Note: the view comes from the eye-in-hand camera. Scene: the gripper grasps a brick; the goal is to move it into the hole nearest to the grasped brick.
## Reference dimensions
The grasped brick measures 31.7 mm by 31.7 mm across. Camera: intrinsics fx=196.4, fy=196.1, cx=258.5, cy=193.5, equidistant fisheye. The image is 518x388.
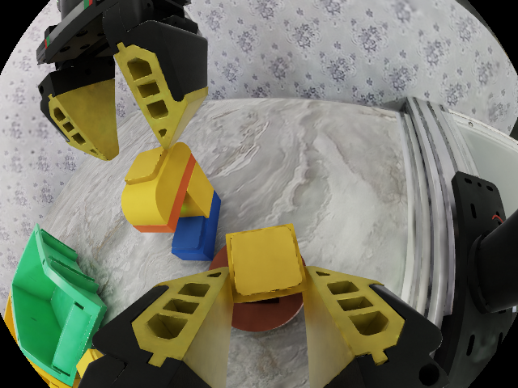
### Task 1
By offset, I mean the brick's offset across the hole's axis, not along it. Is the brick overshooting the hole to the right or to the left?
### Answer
right

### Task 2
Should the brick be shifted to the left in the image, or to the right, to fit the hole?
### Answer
It should be shifted to the left.

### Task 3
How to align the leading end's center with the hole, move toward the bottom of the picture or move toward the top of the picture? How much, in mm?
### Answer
Down, 1.4 mm

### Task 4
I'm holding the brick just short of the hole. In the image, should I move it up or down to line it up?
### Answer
down

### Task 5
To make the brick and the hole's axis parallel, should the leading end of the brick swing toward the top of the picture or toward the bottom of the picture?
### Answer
Down

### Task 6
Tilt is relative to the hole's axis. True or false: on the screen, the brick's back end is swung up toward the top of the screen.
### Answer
False

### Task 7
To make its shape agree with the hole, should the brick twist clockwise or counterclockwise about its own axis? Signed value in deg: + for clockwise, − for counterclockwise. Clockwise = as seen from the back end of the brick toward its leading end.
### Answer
10

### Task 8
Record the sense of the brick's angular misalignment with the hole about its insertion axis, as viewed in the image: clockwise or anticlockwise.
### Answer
anticlockwise

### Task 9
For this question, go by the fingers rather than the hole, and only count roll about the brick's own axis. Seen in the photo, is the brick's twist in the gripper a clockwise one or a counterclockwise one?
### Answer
It's a counterclockwise twist.

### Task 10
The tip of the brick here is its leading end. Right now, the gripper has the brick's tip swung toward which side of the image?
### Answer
Left

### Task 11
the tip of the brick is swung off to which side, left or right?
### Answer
left
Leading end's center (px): (265, 273)
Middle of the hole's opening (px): (254, 279)
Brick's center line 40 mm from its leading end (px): (265, 261)
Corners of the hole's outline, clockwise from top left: (232, 257), (278, 255), (279, 303), (229, 302)
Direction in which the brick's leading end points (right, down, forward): [0.04, 0.52, 0.85]
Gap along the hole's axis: 8.7 mm
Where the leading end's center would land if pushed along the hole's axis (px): (268, 276)
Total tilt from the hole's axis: 12 degrees
